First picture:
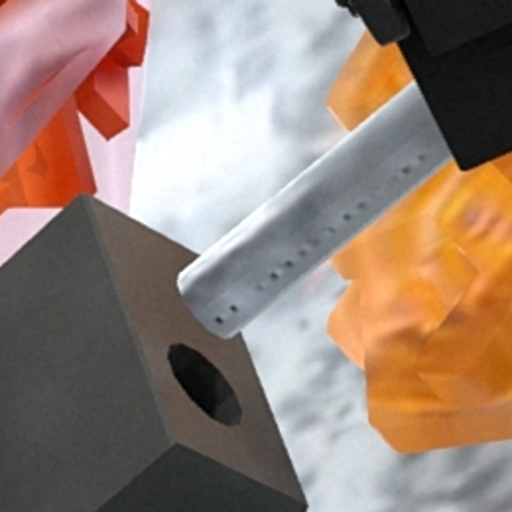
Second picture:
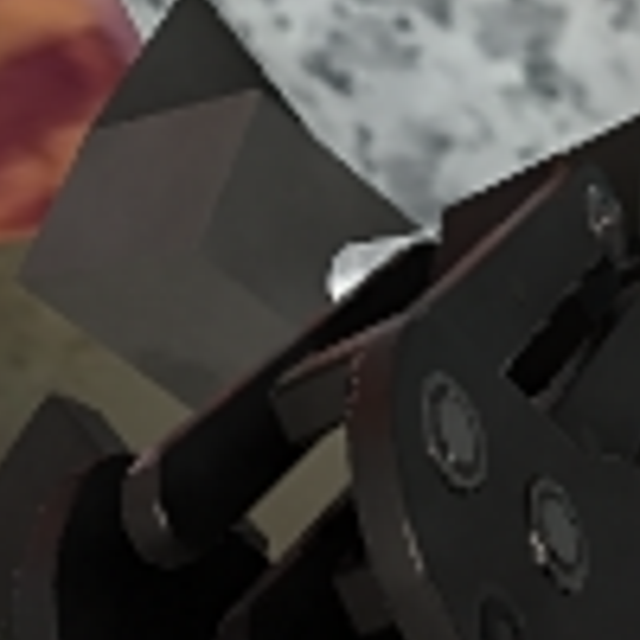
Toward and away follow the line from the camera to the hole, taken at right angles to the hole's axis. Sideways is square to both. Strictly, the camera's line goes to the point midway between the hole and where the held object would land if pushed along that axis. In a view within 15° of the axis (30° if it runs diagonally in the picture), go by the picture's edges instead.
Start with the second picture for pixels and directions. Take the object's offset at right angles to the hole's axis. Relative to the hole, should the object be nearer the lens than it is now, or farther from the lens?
Farther
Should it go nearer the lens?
No
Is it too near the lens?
Yes
